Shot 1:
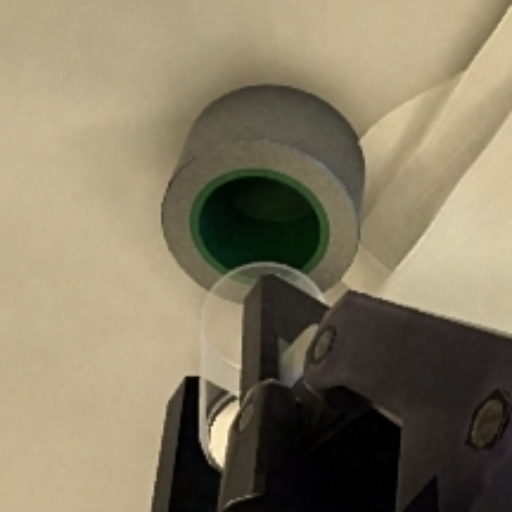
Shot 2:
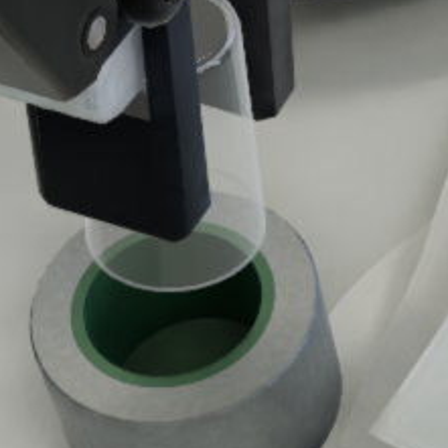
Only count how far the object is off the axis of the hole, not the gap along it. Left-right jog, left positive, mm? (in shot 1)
4.9 mm
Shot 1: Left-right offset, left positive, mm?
-4.9 mm
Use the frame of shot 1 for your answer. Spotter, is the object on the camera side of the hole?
No
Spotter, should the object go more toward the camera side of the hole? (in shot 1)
Yes
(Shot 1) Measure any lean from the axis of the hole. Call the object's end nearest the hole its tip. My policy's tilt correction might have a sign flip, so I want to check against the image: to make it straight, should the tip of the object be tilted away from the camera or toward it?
The tip should be tilted toward the camera.
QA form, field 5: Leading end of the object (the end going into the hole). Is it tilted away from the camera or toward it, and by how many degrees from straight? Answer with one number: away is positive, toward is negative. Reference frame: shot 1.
9°
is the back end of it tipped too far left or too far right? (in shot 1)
right
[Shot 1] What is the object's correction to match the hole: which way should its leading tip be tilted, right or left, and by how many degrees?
Right, 6 degrees
